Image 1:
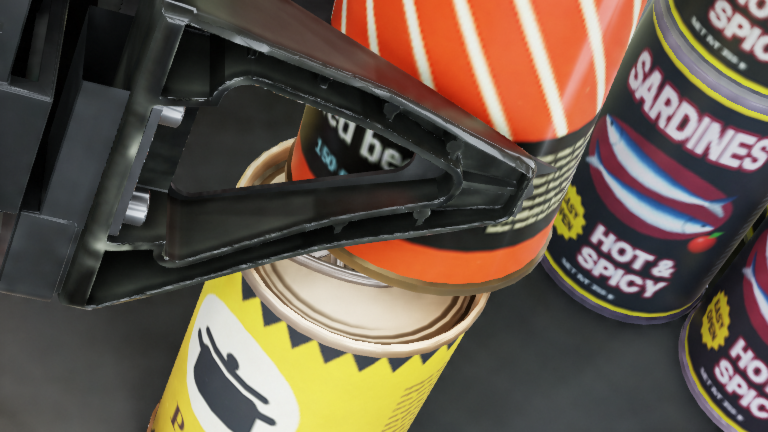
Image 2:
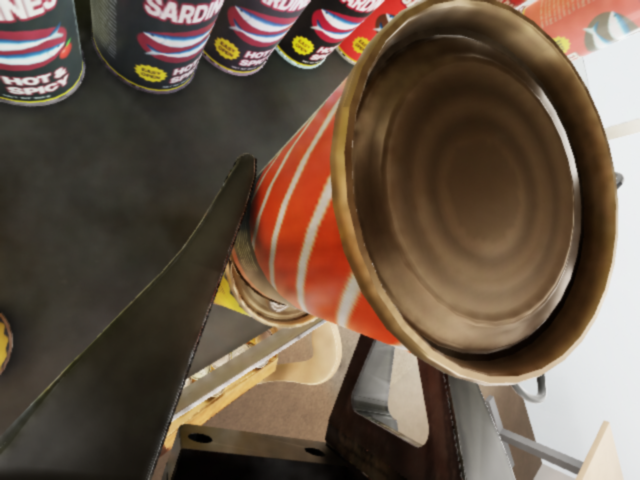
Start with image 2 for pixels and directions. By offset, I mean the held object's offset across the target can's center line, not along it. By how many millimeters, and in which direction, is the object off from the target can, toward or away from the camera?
1 mm toward the camera

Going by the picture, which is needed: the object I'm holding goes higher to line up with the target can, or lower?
lower

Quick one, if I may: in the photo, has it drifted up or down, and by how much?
Up, 10 mm

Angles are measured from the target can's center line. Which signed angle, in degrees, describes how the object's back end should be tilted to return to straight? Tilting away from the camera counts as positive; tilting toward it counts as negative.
+8.6°

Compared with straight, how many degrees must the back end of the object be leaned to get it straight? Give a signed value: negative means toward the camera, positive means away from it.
+8.6°

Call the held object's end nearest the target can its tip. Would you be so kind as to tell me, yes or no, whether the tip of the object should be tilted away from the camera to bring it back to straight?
No
